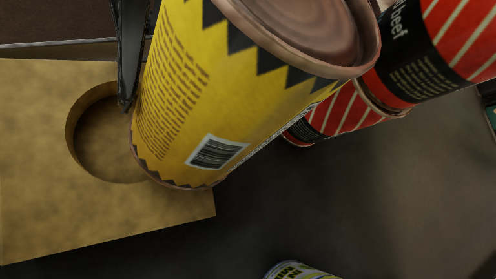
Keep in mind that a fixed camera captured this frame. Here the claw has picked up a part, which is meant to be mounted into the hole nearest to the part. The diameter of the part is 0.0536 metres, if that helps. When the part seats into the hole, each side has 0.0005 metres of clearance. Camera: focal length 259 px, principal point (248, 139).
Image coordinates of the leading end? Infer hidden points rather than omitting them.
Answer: (188, 137)
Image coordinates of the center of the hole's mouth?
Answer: (128, 129)
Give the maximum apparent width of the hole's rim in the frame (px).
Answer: 118
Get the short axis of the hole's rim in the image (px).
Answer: 103
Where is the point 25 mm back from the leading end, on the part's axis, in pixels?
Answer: (205, 112)
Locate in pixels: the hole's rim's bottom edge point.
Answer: (122, 183)
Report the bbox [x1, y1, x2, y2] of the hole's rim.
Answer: [64, 80, 182, 183]
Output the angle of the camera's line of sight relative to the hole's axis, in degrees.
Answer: 14.2
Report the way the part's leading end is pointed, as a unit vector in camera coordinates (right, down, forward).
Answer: [-0.47, 0.42, 0.78]
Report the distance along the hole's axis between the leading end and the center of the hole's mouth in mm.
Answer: Hard to tell from nearly end-on: about 8 to 23 mm. A look from the side would help.
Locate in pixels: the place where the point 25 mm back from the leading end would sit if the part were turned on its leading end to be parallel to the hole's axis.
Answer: (200, 124)
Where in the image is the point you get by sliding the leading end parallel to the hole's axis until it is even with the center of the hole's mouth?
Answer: (181, 144)
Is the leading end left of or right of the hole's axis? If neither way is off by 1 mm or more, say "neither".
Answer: right
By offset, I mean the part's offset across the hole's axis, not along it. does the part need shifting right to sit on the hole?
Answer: no
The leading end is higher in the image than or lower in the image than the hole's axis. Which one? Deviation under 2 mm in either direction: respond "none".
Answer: lower
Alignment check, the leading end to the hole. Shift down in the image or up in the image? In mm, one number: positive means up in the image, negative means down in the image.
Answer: +5.4
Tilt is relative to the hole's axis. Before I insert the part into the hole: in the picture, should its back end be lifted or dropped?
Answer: Dropped
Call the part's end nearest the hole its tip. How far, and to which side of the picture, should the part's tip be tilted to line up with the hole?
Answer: 4.8° to the right
